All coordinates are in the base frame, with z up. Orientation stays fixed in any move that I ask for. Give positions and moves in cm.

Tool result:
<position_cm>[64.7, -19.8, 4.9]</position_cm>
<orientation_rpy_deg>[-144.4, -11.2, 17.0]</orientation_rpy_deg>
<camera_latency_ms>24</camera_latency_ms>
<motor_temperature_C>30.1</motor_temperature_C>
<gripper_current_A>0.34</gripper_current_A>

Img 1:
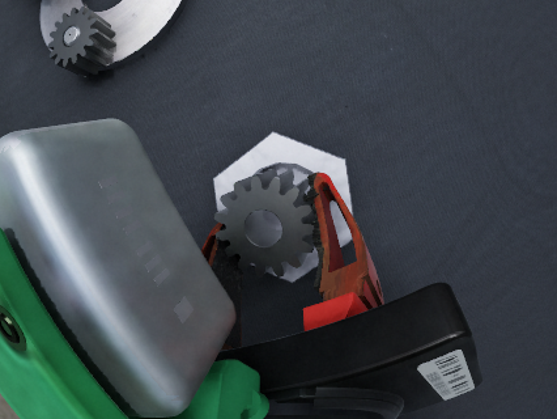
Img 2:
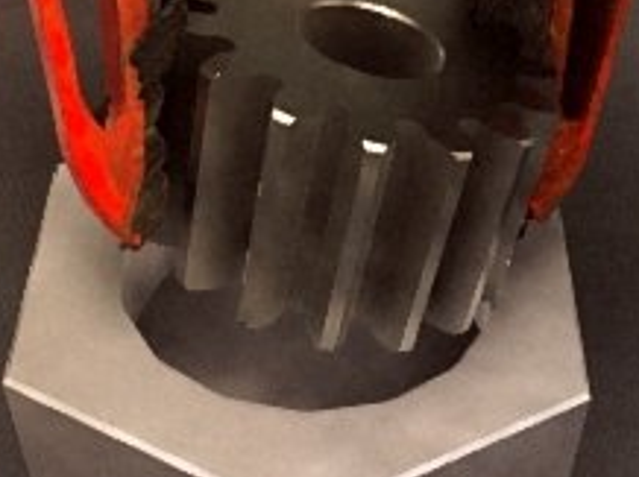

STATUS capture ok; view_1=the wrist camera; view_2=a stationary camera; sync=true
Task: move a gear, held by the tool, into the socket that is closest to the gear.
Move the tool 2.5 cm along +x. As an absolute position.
[67.2, -19.8, 4.9]
